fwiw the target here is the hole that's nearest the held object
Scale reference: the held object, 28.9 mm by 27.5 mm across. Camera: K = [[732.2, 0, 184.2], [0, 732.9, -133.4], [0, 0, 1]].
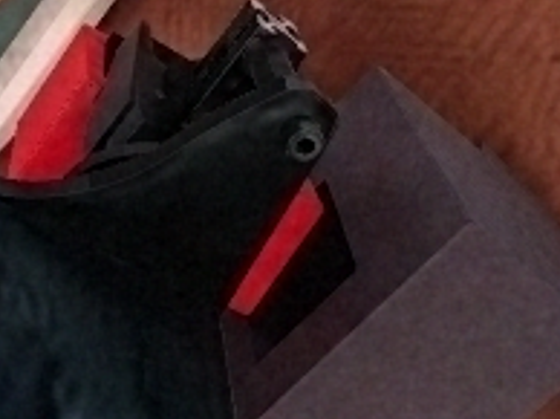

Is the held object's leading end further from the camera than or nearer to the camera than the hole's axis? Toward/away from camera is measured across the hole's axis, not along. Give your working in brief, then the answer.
Leading end at (271, 222), hole at (293, 265)
Gap along the axis ≈ 5.7 mm
Pushed straight in, it lands at (289, 236)
Its miss has a component of 18.0 px further from the camera
Scale that way ≈ 2.58 px/mm
Offset = 18.0 / 2.58 = 7.0 mm
=> further

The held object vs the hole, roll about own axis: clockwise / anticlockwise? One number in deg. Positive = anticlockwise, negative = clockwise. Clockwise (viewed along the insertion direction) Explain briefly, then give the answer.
Across its leading end, its midline runs from (235, 272) to (307, 171)
Matched to the hole, that would run from (234, 267) to (308, 175)
So it's rolled about 6° anticlockwise
=> 6
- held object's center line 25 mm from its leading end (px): (181, 173)
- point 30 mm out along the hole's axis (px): (190, 187)
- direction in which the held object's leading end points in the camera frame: [0.82, 0.53, 0.21]
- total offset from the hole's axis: 8.3 mm
